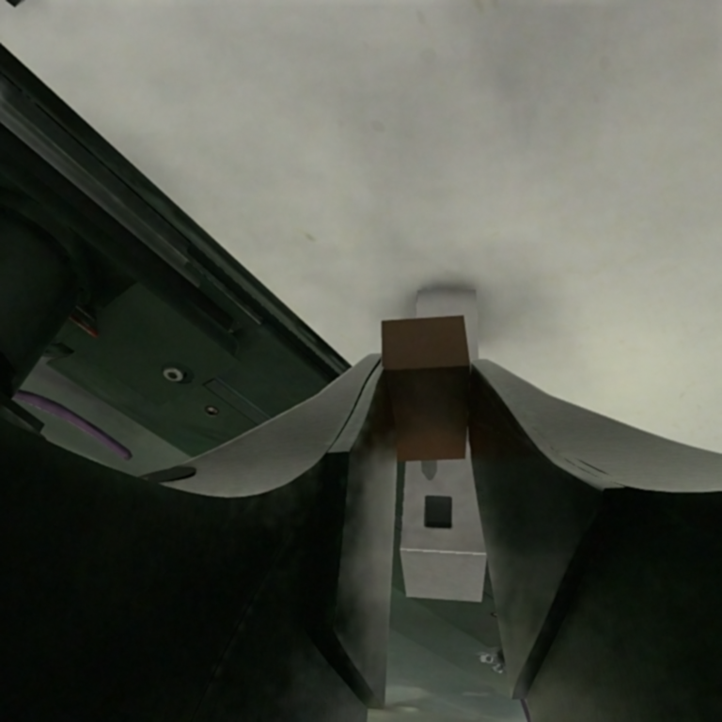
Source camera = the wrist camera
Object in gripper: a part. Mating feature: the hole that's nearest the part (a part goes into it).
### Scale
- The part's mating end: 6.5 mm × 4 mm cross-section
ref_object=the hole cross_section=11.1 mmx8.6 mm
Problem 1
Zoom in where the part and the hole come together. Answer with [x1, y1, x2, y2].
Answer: [310, 380, 520, 590]
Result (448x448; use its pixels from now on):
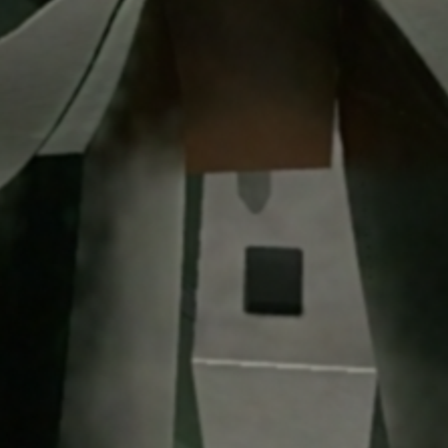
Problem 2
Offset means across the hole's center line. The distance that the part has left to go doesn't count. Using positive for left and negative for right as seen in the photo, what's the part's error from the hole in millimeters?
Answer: +2.1 mm
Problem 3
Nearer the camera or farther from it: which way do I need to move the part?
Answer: Farther from it.
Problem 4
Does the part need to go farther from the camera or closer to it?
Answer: Farther from the camera, by 5.8 mm.
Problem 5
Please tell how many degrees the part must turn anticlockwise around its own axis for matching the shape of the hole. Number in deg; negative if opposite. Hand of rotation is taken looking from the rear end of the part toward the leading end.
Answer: -4.8
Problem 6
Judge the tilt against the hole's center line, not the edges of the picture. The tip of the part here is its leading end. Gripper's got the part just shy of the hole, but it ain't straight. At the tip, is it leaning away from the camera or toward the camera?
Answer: Away
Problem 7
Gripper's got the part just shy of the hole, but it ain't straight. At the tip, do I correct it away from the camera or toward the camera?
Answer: Toward
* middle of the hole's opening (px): (273, 280)
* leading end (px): (255, 201)
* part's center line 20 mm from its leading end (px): (251, 115)
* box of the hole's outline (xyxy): [242, 245, 303, 317]
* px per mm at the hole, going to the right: 6.9
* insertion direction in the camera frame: [0.11, 0.68, 0.73]
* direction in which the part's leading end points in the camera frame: [0.11, 0.64, 0.76]
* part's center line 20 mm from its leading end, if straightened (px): (250, 106)
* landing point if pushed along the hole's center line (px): (260, 317)
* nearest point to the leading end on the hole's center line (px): (270, 161)
